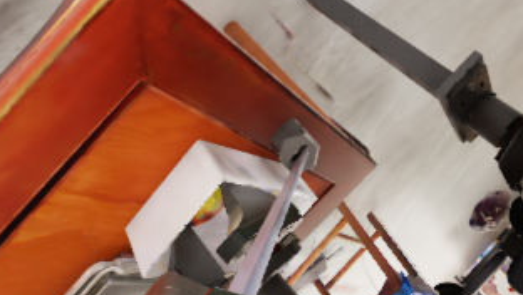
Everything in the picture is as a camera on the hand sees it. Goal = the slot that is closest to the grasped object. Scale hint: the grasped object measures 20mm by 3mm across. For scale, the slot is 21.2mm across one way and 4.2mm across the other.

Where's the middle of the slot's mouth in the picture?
(297, 154)
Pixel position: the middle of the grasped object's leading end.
(300, 161)
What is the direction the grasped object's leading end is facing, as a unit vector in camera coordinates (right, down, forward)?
[0.05, 0.06, 1.00]
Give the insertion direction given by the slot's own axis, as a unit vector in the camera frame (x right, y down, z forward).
[0.11, 0.11, 0.99]
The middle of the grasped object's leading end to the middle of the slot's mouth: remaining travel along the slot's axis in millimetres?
Can't tell exactly when looking along the axis: about 0 to 20 mm. A look from the side would settle it.
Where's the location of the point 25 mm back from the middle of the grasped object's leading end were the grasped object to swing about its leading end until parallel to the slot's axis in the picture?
(296, 164)
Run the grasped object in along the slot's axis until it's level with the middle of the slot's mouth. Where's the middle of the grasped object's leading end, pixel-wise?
(300, 161)
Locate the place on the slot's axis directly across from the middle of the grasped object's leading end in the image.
(297, 154)
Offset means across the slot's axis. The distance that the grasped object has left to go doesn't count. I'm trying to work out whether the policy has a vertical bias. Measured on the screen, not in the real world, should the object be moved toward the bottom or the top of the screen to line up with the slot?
Top
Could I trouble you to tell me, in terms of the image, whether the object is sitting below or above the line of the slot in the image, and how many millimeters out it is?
Below, 5.9 mm
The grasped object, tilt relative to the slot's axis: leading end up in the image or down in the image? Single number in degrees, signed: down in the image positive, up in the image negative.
-3
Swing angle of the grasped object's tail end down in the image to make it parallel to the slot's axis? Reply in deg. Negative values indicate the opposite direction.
-3
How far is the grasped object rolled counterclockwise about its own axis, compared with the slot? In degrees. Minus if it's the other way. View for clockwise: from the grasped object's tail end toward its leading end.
5
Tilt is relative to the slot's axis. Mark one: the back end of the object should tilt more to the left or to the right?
left
